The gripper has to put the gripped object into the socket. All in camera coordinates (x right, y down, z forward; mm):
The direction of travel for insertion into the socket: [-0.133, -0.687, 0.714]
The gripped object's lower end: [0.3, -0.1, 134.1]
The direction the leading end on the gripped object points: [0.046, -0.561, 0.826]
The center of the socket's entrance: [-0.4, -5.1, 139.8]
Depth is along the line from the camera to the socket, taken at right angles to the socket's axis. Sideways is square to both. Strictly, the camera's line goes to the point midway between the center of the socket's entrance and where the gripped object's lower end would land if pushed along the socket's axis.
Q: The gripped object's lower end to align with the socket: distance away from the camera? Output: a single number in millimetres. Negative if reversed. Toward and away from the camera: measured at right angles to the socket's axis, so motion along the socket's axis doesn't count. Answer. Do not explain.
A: 0
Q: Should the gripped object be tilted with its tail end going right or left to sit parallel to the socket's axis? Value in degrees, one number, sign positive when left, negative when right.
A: -9
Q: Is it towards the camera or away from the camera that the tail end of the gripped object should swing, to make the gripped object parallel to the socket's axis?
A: away
